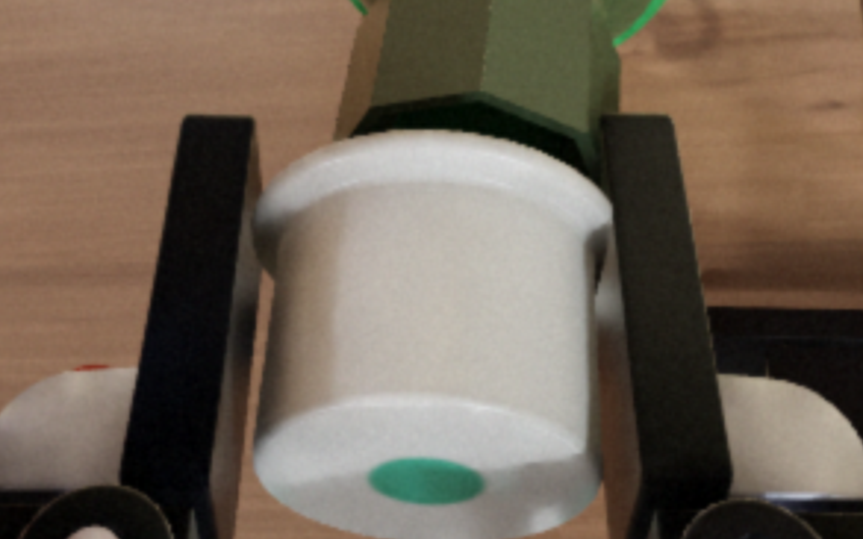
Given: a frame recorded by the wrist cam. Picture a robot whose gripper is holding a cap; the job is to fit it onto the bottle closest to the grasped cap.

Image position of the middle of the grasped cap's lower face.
(437,233)
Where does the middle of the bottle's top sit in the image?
(472,186)
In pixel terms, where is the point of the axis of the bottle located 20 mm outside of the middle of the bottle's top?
(451,370)
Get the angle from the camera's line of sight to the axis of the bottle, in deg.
53 deg
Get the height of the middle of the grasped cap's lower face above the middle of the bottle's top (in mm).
6 mm
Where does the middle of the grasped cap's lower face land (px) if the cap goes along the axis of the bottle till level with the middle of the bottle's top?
(443,186)
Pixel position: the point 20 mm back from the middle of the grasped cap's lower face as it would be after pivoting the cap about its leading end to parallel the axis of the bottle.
(410,430)
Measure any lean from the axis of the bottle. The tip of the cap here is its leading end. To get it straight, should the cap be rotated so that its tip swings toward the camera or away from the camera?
Away from the camera
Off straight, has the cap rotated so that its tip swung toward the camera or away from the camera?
Toward the camera
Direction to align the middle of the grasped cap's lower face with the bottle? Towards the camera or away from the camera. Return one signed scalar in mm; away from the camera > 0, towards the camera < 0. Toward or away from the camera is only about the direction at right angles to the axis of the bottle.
-1
